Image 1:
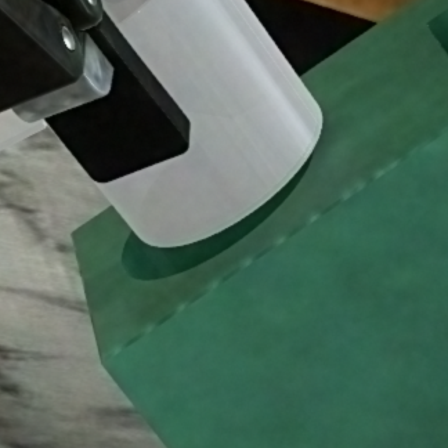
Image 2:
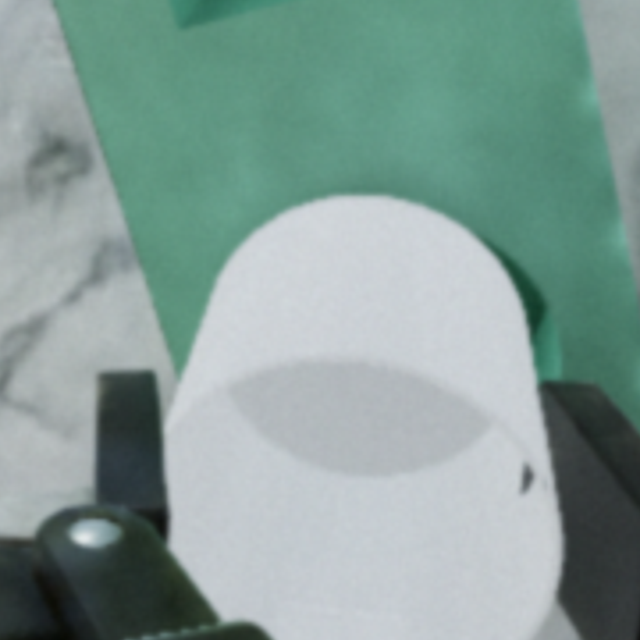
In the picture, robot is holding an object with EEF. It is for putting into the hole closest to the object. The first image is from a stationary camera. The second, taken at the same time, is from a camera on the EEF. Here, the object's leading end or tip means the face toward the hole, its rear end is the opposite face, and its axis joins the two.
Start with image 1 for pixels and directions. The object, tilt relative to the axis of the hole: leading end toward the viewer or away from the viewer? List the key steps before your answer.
Leading end at [230, 174]
30 mm back along its center line: [149, 64]
If it were straight, that would be at [148, 63]
The difference has a component of 1.4 px toward the viewer
At about 1.67 px/mm, that's 1.4 / 1.67 = 0.8 mm
Its rear end leans asin(0.8 / 30) = 2° that way, so its leading end points away from the viewer
Final answer: away
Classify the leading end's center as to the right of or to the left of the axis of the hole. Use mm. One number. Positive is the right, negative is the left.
5.6
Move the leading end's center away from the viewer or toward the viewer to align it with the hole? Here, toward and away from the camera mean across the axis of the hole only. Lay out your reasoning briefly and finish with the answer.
Image 1: leading end at [230, 174], hole at [216, 202]
Image 2: leading end at [363, 340], hole at [392, 363]
Let g be the gap along the axis, d the offset away from image 1's camera, and s the offset to the right in image 1
s ≈ 5.6 mm
In image 1 it looks 2.8 mm out along the axis: 0.92 g + 0.38 d = 2.8
In image 2 it looks -4.4 mm across the axis (right is positive): -0.91 d - 0.42 s = -4.4
Solving: g = 2.1 mm, d = 2.3 mm
Final answer: toward
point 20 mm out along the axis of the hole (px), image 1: [161, 128]
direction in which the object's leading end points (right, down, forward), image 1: [0.56, 0.74, 0.37]
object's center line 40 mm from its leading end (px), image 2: [348, 494]
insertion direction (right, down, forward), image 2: [0.25, -0.41, 0.88]
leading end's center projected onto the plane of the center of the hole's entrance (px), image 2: [364, 334]
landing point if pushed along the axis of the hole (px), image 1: [236, 182]
